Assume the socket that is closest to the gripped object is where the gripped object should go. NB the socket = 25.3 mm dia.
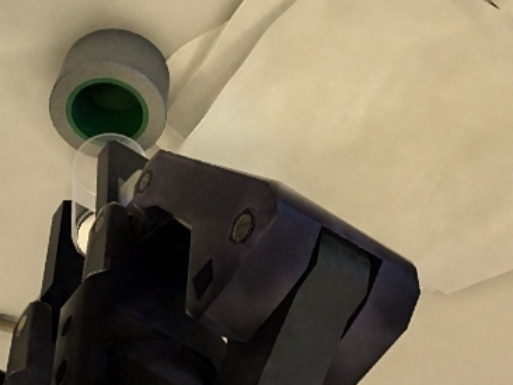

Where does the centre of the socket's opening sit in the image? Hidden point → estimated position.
(106, 113)
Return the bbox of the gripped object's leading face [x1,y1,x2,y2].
[72, 133, 147, 198]
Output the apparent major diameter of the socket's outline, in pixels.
73
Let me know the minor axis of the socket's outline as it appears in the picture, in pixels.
60
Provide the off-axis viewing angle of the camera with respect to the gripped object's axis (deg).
32
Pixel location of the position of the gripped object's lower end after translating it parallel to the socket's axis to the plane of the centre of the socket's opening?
(118, 126)
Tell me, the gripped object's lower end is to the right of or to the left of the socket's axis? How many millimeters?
4.9 mm right
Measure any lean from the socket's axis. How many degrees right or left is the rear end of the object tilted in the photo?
6° right.
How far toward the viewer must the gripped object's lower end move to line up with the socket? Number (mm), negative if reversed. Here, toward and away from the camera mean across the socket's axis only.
4.1
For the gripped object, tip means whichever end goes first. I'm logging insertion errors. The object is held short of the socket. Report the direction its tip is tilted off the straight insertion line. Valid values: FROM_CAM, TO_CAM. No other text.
FROM_CAM
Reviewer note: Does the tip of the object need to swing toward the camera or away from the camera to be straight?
The tip needs to swing 9° toward the camera.
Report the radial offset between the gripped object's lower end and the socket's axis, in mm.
6.4
